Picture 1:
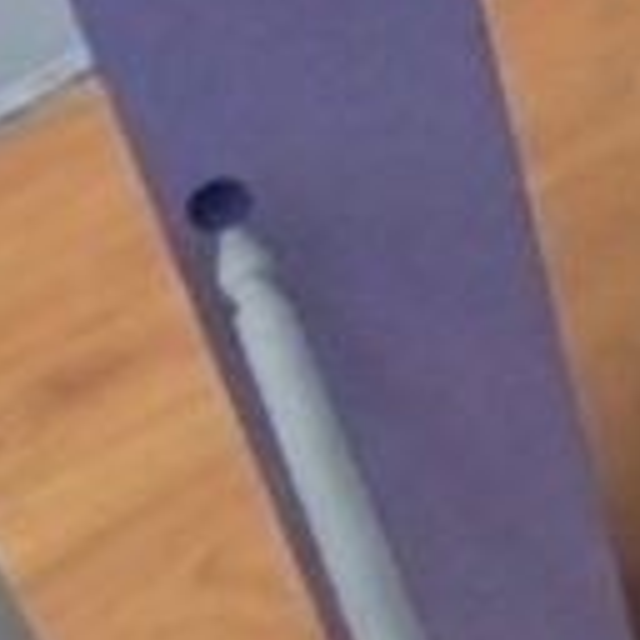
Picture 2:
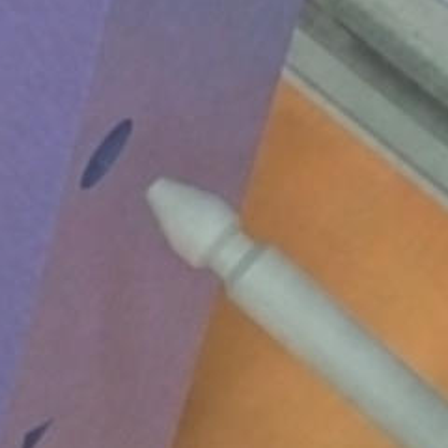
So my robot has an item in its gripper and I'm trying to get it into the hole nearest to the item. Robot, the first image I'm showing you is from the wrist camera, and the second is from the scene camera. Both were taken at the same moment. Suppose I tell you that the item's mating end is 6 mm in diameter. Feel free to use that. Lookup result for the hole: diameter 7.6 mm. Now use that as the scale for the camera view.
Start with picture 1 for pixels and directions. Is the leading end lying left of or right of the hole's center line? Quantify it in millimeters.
0 mm
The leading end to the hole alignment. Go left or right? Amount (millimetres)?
0 mm
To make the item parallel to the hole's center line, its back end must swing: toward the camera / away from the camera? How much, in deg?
Toward, 11°
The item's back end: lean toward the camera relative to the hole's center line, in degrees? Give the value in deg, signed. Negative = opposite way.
-11
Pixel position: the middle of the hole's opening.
(219, 205)
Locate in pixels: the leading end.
(231, 233)
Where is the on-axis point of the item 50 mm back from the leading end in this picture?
(381, 622)
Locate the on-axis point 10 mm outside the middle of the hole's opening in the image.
(241, 262)
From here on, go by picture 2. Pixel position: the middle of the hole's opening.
(106, 154)
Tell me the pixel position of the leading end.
(151, 184)
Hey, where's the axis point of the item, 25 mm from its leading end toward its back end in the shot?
(365, 372)
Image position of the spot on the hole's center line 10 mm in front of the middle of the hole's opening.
(196, 217)
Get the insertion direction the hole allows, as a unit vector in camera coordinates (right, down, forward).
[-0.78, -0.54, 0.32]
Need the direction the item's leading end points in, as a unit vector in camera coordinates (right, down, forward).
[-0.74, -0.65, 0.16]
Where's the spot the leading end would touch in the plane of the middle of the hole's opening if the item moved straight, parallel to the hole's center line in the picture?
(107, 153)
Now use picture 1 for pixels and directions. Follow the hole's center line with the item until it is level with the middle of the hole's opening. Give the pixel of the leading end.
(221, 205)
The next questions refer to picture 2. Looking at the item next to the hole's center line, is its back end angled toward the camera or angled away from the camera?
Away
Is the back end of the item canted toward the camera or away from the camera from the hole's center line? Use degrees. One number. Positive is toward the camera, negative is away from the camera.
-9
